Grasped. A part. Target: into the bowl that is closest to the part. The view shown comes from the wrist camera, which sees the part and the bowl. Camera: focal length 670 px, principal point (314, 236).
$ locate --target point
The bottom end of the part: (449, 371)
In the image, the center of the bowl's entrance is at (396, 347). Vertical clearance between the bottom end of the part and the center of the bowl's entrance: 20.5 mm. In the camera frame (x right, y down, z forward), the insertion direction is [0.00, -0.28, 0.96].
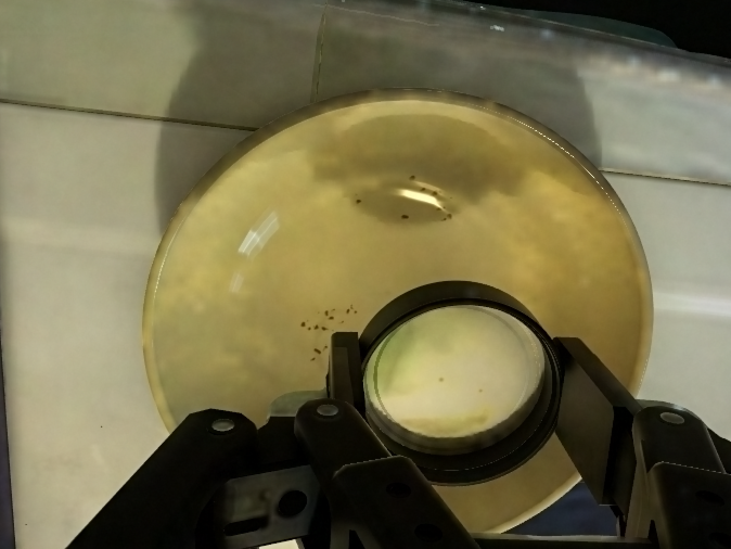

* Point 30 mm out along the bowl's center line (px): (411, 402)
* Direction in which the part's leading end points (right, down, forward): [0.01, -0.31, 0.95]
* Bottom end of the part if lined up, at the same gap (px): (406, 382)
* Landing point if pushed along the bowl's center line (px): (435, 336)
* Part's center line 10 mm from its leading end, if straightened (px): (457, 391)
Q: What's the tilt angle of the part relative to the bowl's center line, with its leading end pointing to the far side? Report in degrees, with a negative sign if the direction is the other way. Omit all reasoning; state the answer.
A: -1
